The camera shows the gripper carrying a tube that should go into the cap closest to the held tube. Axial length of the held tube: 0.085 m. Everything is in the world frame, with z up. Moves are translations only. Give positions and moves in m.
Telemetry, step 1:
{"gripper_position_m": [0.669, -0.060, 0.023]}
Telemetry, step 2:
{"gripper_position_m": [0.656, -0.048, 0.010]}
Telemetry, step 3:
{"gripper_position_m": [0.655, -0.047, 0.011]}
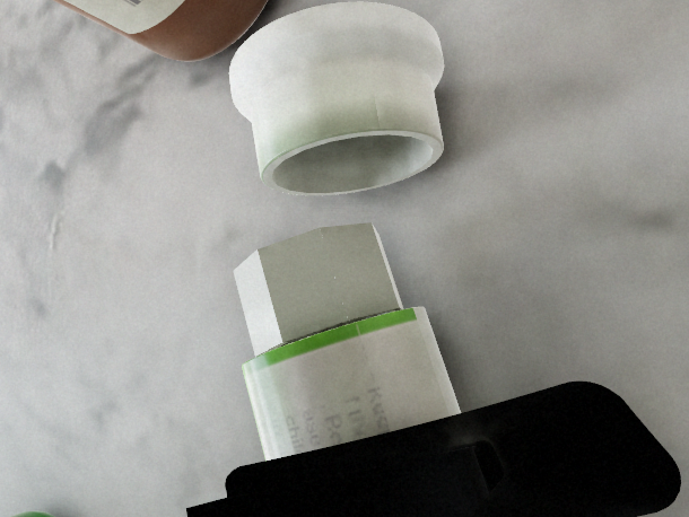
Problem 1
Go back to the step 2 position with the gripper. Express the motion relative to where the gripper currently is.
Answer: [0.001, -0.001, -0.001]
